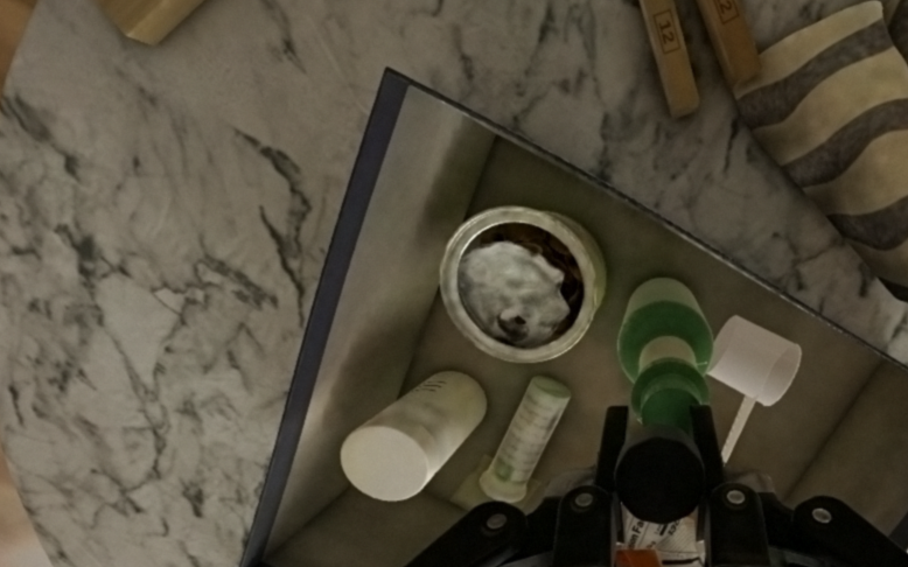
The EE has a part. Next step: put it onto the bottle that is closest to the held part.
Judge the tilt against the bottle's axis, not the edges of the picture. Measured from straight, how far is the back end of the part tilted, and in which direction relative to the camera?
10°, toward the camera

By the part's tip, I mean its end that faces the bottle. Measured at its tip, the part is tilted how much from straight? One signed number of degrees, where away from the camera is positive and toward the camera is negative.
+10°

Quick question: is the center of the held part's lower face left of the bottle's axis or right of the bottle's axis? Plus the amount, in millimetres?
Left, 4.4 mm

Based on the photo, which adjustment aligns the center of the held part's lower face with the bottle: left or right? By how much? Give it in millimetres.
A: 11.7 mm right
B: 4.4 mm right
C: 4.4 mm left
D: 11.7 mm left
B

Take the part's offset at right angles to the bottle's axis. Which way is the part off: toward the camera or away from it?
Away from the camera, 2.8 mm.

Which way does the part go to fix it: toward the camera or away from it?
Toward the camera, 2.8 mm.
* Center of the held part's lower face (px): [659, 462]
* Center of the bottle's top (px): [672, 417]
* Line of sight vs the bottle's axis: 24 deg
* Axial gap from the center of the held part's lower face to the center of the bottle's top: 23.4 mm
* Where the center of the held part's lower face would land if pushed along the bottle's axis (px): [659, 425]
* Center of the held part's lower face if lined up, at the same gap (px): [675, 452]
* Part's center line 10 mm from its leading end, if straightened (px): [660, 482]
